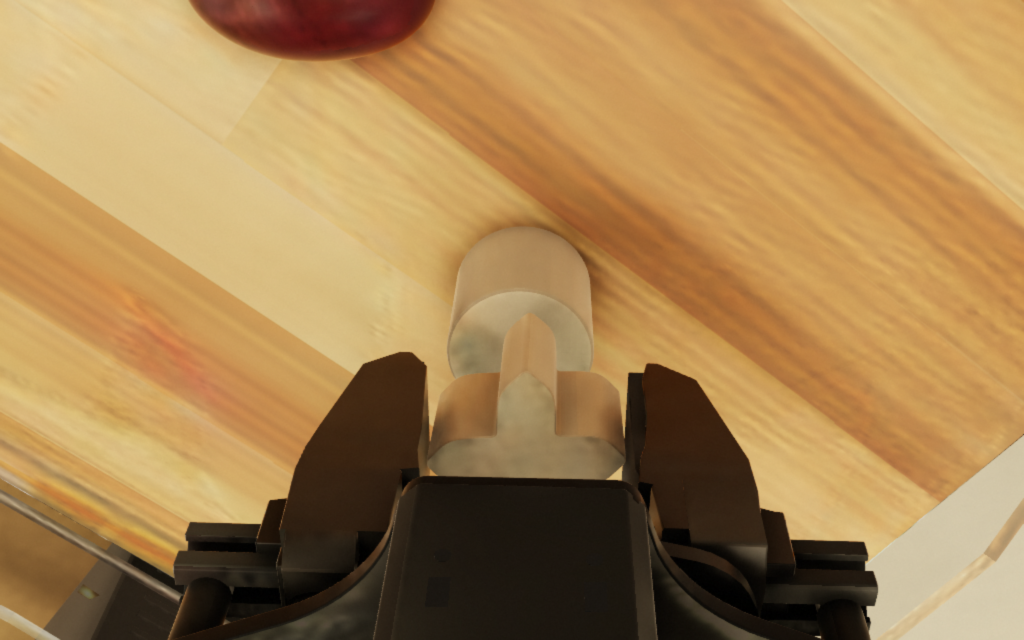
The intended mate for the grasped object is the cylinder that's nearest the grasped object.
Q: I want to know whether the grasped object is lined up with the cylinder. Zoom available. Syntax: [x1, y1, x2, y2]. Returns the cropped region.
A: [380, 280, 660, 560]
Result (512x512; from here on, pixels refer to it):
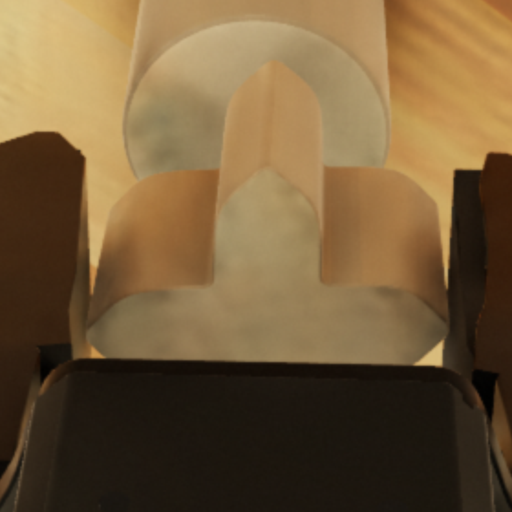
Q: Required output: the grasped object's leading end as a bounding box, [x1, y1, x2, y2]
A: [101, 52, 445, 358]
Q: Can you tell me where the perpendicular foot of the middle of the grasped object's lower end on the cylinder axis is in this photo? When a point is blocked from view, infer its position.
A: (252, 204)
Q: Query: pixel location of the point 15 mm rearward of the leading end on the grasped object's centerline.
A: (268, 282)
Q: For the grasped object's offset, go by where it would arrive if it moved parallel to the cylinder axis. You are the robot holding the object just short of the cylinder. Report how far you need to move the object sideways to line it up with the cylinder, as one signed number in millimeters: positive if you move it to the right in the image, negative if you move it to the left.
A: -2.0 mm
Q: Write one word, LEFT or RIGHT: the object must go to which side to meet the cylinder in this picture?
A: LEFT
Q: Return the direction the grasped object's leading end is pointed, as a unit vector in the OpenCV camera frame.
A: [0.04, -0.40, 0.92]
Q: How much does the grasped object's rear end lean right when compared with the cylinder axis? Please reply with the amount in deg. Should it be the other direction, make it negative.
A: -1
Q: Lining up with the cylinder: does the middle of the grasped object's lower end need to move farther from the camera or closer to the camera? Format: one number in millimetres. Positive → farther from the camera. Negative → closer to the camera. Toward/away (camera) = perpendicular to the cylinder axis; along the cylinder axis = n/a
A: -0.6
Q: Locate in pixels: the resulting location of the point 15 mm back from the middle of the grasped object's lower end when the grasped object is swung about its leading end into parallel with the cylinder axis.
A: (269, 294)
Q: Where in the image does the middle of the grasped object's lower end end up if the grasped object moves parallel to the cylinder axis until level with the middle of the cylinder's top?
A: (274, 142)
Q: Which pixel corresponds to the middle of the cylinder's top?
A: (256, 136)
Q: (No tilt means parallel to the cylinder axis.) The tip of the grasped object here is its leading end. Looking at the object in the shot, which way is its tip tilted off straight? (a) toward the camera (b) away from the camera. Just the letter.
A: b
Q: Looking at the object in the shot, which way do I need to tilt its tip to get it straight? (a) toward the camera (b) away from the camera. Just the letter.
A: a
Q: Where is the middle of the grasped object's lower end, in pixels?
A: (272, 210)
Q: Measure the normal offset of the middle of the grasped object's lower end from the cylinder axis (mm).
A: 2.1
